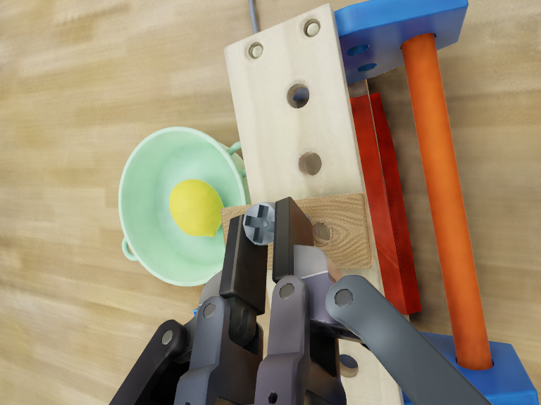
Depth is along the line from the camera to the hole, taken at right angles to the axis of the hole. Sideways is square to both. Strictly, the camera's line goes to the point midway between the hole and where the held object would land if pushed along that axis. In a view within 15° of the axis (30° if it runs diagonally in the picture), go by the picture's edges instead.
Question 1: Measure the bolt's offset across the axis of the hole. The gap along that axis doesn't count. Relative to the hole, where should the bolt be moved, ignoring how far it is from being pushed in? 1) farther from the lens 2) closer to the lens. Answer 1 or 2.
2
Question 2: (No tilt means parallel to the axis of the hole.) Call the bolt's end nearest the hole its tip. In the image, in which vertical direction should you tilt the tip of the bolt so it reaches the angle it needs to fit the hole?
Up
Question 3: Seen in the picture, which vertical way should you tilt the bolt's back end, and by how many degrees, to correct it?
Down, 6.0°
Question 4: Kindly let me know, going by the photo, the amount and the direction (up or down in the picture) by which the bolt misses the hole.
Up, 9.9 mm
